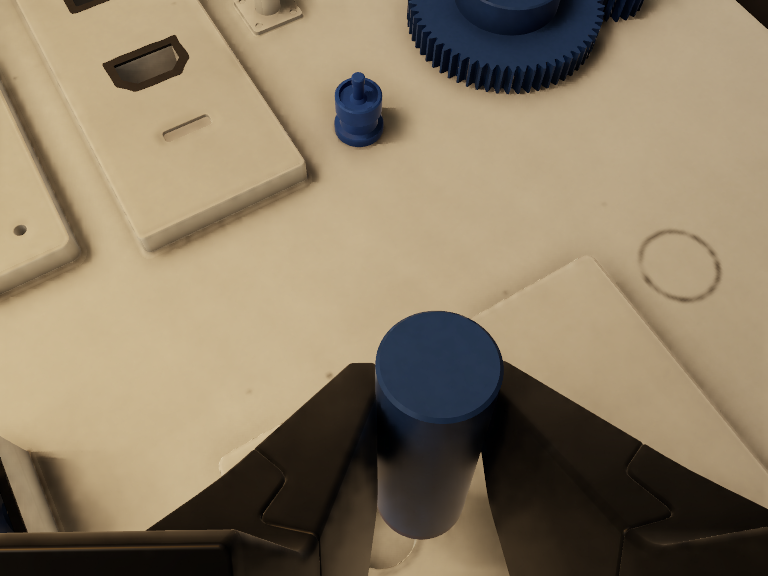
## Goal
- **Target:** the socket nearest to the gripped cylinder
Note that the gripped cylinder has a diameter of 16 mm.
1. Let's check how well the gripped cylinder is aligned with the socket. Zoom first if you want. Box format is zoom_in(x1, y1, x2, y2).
zoom_in(250, 216, 610, 576)
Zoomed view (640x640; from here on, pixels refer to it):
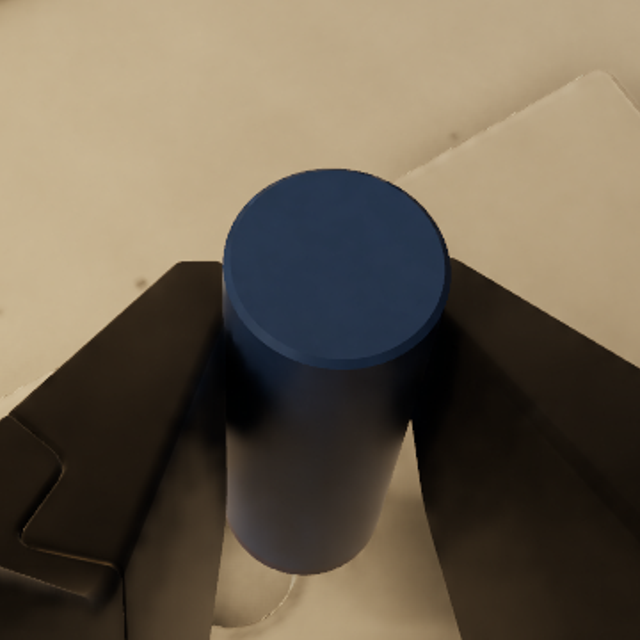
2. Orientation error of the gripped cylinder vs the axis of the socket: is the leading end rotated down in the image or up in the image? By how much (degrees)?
Down, 9°
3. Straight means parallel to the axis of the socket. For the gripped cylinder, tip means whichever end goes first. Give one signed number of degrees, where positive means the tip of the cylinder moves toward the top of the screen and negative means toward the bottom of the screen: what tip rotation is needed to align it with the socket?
9
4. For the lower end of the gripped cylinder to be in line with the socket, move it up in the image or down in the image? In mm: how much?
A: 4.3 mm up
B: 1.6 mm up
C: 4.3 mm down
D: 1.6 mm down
D
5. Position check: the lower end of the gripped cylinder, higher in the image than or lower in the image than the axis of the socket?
Higher
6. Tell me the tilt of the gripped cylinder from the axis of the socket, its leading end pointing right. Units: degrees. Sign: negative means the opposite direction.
+1
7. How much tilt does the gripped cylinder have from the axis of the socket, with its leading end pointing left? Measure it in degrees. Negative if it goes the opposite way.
-1
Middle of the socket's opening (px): (229, 552)
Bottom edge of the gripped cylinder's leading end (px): (304, 576)
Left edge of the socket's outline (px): (159, 552)
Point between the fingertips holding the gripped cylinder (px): (296, 318)
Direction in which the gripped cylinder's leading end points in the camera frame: [-0.01, 0.57, 0.82]
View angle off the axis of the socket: 8°
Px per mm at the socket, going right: 8.3
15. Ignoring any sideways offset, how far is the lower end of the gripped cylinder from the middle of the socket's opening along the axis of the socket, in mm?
Unclear from nearly end-on: roughly 20 to 37 mm. A look from the side would help.
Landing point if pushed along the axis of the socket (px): (286, 538)
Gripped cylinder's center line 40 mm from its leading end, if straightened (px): (337, 396)
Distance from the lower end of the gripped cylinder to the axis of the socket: 7.1 mm
